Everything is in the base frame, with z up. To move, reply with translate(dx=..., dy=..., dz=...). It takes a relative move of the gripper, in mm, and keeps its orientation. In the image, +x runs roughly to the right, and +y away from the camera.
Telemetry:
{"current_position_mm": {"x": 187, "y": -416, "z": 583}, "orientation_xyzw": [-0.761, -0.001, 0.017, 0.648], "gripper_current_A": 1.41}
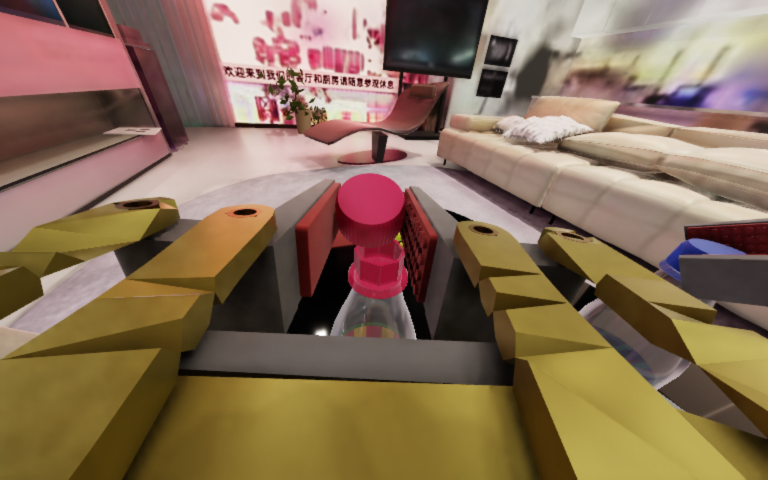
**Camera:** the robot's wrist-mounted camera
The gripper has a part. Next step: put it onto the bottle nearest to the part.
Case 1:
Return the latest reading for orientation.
[-0.761, -0.001, 0.017, 0.648]

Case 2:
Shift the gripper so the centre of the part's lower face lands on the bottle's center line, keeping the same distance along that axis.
translate(dx=6, dy=-5, dz=0)
